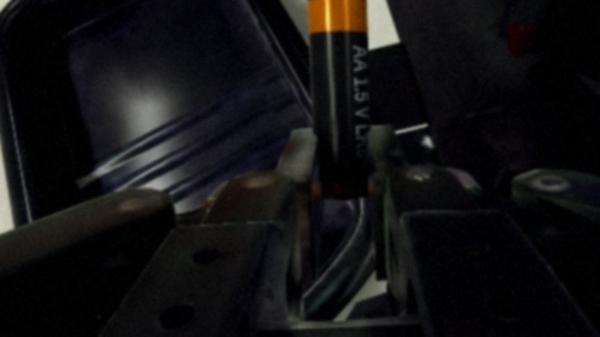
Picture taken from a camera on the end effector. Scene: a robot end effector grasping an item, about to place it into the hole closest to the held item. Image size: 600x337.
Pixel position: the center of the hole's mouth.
(390, 317)

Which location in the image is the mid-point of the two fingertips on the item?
(342, 165)

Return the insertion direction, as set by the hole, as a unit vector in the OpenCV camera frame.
[0.30, 0.94, 0.14]

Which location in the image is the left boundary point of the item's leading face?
(316, 200)

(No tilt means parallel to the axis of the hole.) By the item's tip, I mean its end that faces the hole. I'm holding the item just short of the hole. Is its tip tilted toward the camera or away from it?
Toward the camera.

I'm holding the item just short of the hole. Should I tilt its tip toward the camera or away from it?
Away from the camera.

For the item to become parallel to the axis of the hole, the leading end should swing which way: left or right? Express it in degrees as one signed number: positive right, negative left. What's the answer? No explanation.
16

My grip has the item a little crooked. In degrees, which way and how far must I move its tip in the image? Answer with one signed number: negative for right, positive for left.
-16°

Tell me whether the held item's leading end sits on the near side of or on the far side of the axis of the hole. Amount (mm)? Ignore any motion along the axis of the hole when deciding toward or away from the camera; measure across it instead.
2.2 mm to the far side

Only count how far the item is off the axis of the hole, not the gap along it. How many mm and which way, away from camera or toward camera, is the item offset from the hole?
2.2 mm away from the camera.

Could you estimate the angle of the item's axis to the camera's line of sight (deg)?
76

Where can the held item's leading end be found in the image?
(344, 199)

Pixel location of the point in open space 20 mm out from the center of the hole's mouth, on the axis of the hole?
(367, 245)

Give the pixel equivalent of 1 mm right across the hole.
3.9

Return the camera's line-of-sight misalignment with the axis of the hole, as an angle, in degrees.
59

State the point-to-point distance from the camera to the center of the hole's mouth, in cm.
12.8 cm

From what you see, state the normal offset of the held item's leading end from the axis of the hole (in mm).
3.1
